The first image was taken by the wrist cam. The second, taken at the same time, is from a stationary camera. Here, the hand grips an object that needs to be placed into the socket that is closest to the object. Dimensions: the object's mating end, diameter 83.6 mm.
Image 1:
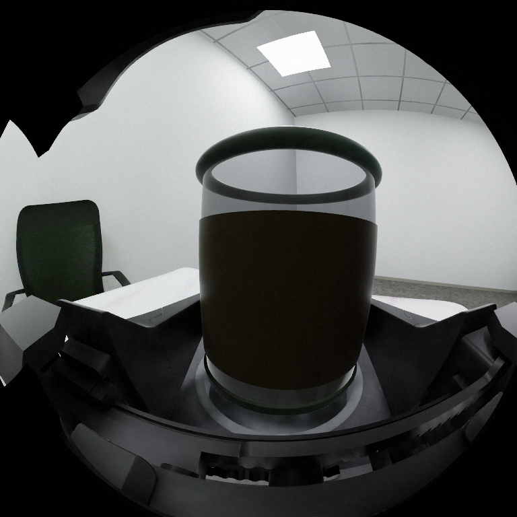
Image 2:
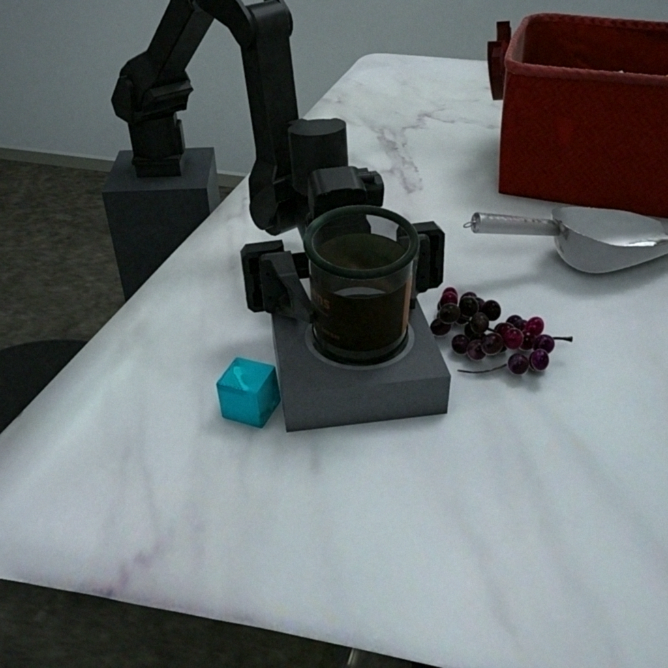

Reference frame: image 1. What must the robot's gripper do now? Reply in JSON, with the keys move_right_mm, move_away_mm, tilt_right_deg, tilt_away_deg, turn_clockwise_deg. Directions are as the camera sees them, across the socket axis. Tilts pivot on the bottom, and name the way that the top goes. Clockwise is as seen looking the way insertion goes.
{"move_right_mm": 0.1, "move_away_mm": -0.4, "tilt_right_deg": -1, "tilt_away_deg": -8, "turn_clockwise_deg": 0}
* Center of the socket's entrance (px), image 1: (280, 369)
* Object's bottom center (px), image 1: (280, 361)
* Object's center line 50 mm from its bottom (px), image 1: (286, 273)
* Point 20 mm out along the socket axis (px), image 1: (282, 342)
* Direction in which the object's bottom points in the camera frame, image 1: [-0.03, 1.00, 0.07]
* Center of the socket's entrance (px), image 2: (359, 335)
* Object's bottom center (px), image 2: (359, 329)
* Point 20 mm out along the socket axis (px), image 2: (359, 316)
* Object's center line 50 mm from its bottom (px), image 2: (360, 286)
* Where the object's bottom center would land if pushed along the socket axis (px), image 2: (359, 335)
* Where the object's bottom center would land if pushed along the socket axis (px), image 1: (280, 369)
